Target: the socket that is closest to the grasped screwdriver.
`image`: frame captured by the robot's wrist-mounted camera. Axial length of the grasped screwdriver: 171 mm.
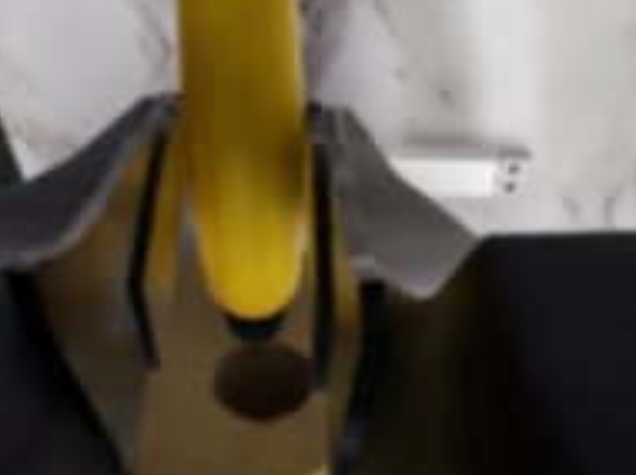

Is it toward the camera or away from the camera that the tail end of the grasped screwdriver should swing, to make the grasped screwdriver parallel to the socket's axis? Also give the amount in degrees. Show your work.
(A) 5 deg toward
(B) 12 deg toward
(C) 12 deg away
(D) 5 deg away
If it were straight, the grasped screwdriver would be seen about 41° from end-on
It's seen about 36° from end-on
Its tail end leans 41 - 36 = 5° toward the camera, so its leading end points away from the camera
So: D

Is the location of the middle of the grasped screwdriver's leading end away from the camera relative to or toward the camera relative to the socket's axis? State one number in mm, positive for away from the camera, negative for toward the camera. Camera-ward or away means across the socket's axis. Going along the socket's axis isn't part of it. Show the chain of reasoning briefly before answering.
Leading end at x=256, y=329, socket at x=263, y=379
Gap along the axis ≈ 17.0 mm
Pushed straight in, it lands at x=262, y=378
Its miss has a component of 0.9 px away from the camera
Scale that way ≈ 3.51 px/mm
Offset = 0.9 / 3.51 = 0.3 mm
So: 0.3

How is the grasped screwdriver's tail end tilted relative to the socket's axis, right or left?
right

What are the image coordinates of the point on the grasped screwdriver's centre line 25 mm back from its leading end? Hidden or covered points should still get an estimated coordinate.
x=251, y=251

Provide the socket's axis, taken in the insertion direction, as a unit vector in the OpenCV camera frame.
[0.07, 0.87, 0.50]

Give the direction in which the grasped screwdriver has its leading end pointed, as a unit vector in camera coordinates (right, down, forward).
[0.03, 0.82, 0.57]

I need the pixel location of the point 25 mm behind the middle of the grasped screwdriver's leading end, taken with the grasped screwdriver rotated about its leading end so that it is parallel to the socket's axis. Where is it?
x=246, y=242

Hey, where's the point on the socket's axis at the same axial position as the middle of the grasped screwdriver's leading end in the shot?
x=257, y=330
